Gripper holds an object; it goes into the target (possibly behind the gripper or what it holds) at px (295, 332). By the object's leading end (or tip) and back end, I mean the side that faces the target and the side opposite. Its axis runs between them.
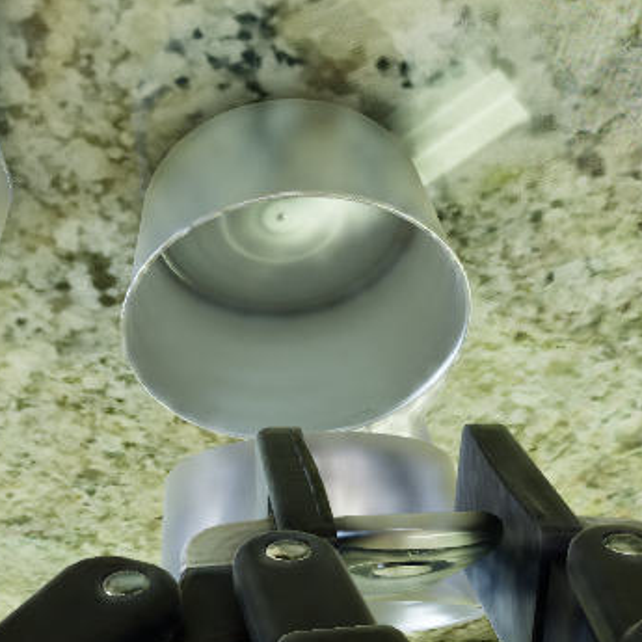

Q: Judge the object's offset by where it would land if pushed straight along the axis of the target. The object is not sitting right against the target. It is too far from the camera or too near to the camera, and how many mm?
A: Too far from the camera, by 9 mm.
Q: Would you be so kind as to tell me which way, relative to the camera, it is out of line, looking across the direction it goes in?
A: Away from the camera
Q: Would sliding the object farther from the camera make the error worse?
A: Yes
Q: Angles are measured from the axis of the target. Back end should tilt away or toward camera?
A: toward
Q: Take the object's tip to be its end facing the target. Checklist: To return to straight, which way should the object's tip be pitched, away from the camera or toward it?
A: The tip should be pitched 23° away from the camera.
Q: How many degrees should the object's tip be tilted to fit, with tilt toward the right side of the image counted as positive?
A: -2°
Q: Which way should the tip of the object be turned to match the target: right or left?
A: Left
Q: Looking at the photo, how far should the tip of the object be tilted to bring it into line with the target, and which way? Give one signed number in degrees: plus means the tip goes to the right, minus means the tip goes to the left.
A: -2°
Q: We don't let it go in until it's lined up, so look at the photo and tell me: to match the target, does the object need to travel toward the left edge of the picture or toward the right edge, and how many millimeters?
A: Toward the right edge, 1 mm
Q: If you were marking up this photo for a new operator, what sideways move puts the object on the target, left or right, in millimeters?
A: Right, 1 mm
